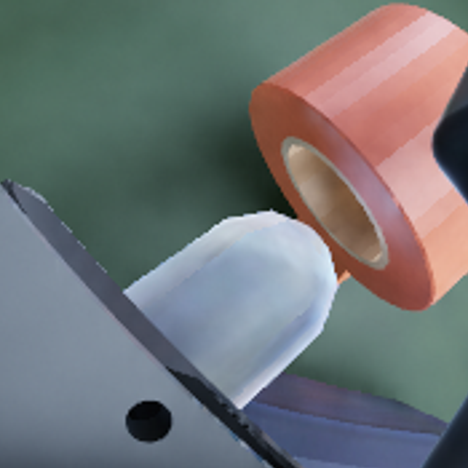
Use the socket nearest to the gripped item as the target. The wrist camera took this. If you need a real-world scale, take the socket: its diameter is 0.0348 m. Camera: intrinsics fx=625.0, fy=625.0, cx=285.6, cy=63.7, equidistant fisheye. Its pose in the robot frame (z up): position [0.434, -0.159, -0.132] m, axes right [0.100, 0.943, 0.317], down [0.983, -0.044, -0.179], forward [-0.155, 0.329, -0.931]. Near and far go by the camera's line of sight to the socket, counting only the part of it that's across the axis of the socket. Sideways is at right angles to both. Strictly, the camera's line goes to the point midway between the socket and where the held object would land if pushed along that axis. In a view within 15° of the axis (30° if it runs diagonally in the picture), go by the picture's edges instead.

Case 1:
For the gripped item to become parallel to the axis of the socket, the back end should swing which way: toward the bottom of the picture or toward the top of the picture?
up
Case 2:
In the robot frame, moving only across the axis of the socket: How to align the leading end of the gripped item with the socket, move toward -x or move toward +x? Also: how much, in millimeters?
-x, 2.8 mm
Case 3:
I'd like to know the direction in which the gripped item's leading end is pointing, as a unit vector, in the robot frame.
[-0.53, 0.85, 0.00]
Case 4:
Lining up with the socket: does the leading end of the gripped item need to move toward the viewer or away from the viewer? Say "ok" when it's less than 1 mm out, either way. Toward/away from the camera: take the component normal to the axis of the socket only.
away
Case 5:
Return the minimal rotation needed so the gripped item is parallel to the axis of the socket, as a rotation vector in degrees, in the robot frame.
[0, 0, -3]
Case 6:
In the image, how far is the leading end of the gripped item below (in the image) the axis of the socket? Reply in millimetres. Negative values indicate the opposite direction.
4.1
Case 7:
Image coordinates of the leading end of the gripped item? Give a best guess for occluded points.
[315, 239]
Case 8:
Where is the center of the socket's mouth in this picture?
[332, 204]
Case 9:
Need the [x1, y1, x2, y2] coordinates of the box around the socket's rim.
[288, 146, 380, 261]
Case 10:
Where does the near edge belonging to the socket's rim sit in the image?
[351, 189]
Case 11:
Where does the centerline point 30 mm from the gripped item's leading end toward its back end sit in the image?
[216, 321]
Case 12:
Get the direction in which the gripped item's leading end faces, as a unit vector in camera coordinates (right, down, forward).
[0.75, -0.55, 0.37]
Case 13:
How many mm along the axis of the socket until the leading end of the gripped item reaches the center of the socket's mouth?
9.5 mm
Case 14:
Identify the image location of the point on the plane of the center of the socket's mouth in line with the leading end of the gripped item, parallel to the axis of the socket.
[345, 216]
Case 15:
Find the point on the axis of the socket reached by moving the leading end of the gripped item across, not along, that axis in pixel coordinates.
[302, 227]
